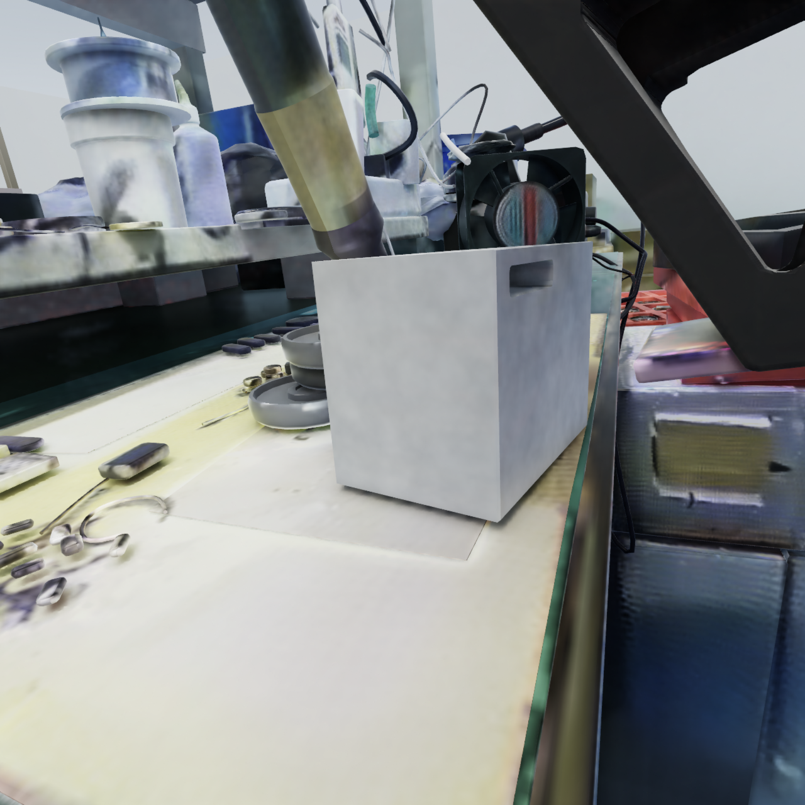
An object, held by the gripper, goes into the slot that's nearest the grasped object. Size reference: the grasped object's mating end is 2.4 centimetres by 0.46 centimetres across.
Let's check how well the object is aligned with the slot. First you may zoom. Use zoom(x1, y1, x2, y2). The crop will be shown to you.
zoom(410, 150, 780, 520)
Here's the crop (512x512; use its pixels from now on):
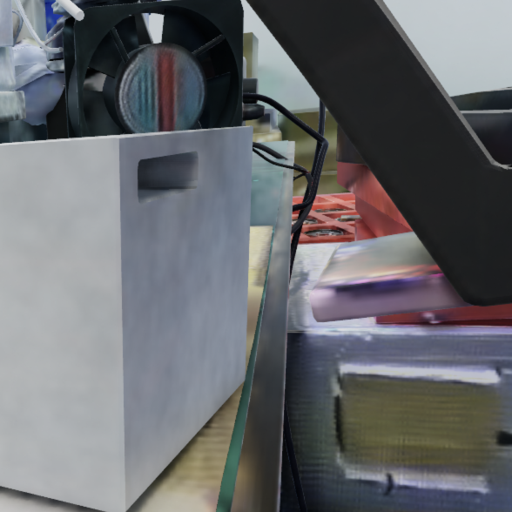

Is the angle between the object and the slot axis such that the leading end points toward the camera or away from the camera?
away

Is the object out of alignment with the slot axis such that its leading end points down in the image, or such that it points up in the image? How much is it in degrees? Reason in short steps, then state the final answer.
Leading end at [324, 281]
10 mm back along its center line: [403, 270]
If it were straight, that would be at [403, 284]
The difference has a component of 14.9 px up in the image
At about 7.33 px/mm, that's 14.9 / 7.33 = 2.0 mm
Its tail end leans asin(2.0 / 10) = 12° that way, so its leading end points down in the image
Final answer: down, 12°

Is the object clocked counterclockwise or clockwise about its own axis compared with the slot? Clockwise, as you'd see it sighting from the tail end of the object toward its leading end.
counterclockwise

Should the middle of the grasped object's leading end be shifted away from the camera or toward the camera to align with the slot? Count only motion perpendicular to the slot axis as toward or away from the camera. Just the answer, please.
toward
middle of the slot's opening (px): [170, 175]
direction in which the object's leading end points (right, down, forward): [-0.79, 0.10, 0.60]
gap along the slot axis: 21.3 mm
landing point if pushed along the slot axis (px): [181, 274]
